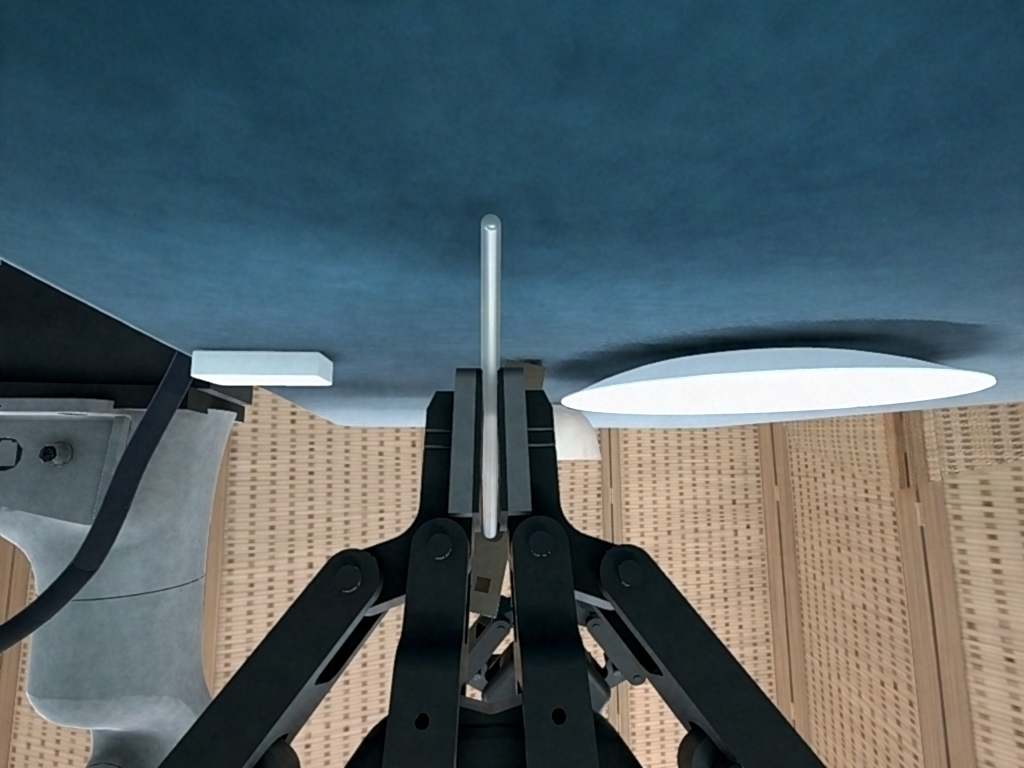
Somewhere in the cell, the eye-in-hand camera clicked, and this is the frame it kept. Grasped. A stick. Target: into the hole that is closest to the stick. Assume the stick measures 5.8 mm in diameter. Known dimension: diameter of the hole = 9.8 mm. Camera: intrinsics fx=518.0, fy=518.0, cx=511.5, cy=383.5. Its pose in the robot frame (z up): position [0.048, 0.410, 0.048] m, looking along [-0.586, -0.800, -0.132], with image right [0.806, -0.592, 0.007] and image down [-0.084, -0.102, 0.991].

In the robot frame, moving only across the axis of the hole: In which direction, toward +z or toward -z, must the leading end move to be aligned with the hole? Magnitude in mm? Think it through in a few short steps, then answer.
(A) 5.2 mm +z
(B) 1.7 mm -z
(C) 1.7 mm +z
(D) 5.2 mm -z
Move to the right ≈ 1.7 mm, along [0.79, -0.62, 0.01]
Move toward the bottom of the picture ≈ 1.7 mm, along [-0.01, 0.00, 1.00]
z: 1.7 × 0.01 + 1.7 × 1.0 = 1.7 mm
Answer: C
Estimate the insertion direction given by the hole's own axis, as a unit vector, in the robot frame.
[-0.62, -0.79, 0.00]
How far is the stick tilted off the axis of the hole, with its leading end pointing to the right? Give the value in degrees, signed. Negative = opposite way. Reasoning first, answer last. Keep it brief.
Leading end at (490, 532)
50 mm back along its center line: (490, 491)
If it were straight, that would be at (488, 553)
The difference has a component of 0.8 px to the right
At about 2.66 px/mm, that's 0.8 / 2.66 = 0.3 mm
Its back end leans asin(0.3 / 50) = 0° that way
Answer: 0
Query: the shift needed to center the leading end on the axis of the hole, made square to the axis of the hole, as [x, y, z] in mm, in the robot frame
[1.3, -1.0, 1.7]
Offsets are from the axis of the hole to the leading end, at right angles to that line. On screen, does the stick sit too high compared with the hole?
Yes
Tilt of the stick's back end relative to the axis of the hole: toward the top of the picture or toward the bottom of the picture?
up
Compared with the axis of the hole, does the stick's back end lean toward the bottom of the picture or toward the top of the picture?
up
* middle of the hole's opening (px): (493, 531)
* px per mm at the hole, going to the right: 2.0
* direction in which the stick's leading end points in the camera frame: [-0.04, 0.55, 0.83]
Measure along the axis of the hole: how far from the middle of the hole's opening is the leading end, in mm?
Unclear when looking along the axis: about 6 to 33 mm. A look from the side would settle it.
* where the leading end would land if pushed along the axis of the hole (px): (490, 528)
